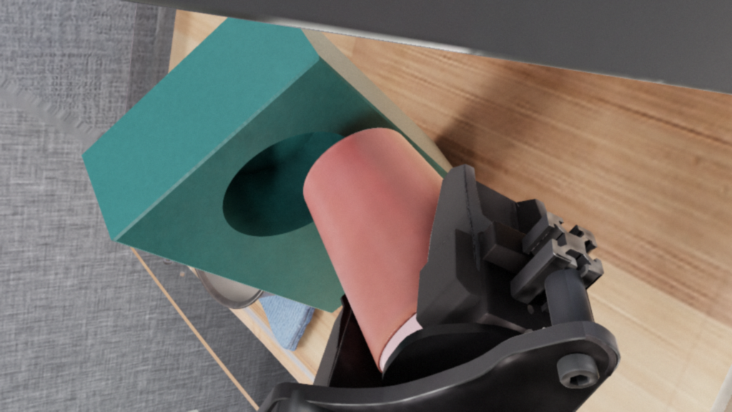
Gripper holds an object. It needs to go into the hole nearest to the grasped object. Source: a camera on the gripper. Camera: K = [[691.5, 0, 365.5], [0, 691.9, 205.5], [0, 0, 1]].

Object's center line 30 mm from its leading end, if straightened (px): (408, 253)
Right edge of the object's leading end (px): (405, 140)
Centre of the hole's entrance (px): (293, 187)
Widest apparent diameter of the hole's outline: 149 px
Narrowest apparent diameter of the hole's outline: 87 px
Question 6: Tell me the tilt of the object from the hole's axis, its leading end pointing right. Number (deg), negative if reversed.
-1
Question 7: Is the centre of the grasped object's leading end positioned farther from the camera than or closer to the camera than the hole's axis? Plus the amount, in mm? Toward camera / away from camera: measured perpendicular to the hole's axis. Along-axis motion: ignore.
Closer, 4.9 mm
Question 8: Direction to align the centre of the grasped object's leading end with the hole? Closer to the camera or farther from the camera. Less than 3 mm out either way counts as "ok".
Farther
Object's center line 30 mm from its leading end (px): (408, 252)
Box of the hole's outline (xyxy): [222, 131, 359, 236]
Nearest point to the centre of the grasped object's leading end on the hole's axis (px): (307, 211)
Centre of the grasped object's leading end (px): (355, 171)
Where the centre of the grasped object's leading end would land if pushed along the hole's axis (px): (340, 147)
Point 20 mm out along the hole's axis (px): (322, 238)
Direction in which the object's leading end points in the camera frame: [-0.46, -0.71, 0.53]
